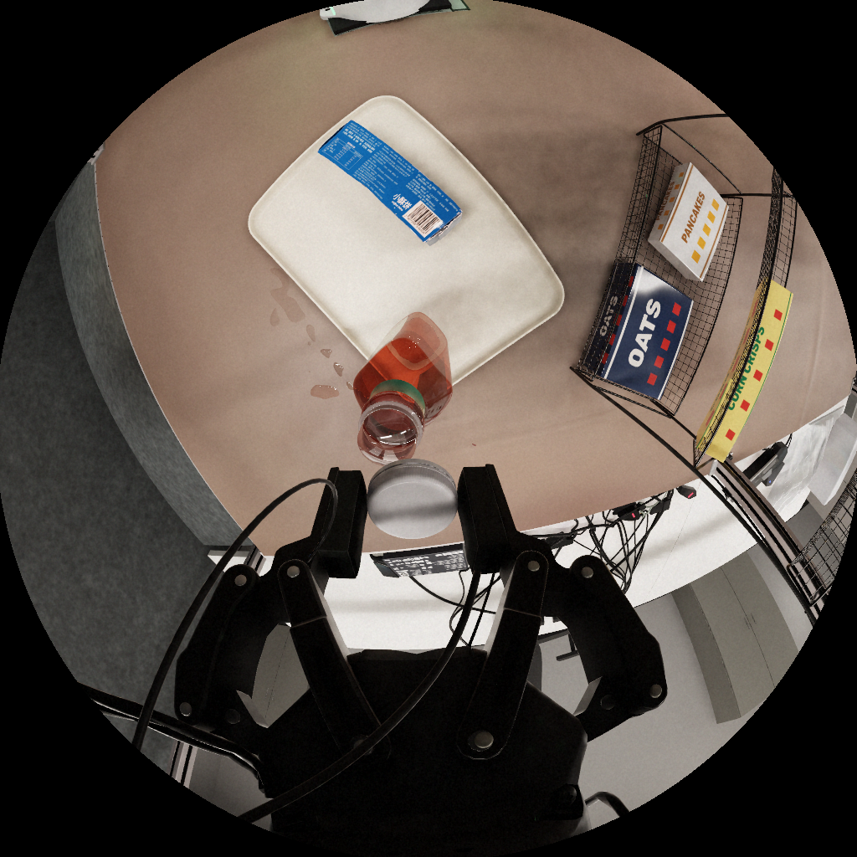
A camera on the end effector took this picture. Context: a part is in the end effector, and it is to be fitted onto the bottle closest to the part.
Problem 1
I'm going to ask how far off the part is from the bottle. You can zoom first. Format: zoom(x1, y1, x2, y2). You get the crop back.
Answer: zoom(300, 340, 490, 530)
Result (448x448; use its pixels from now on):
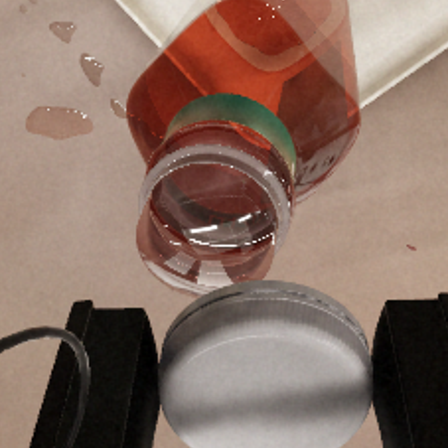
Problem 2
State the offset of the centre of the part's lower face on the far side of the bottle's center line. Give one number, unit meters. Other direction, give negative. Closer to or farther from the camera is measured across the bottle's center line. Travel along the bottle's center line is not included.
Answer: -0.008
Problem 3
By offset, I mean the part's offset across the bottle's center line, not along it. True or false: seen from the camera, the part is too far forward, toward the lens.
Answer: True
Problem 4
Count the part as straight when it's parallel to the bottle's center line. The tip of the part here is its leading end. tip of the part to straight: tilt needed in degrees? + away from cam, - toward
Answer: -2°
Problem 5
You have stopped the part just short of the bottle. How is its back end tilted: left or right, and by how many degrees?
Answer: Right, 5°
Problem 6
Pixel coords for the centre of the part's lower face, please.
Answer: (265, 363)
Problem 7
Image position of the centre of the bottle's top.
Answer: (204, 245)
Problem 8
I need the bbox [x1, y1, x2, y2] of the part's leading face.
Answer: [161, 279, 368, 432]
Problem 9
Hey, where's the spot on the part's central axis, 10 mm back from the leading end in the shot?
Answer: (266, 400)
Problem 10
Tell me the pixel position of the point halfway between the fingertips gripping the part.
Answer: (264, 328)
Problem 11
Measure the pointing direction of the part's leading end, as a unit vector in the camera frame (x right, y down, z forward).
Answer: [-0.06, -0.50, 0.86]
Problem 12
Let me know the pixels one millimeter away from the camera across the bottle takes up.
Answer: 3.3
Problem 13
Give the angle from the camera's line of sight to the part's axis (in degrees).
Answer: 43°
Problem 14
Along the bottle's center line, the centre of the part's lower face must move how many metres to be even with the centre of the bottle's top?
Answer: 0.046 m
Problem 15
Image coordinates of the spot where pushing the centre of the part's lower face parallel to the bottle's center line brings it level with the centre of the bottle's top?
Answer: (280, 234)
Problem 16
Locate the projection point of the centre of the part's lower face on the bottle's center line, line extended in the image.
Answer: (169, 373)
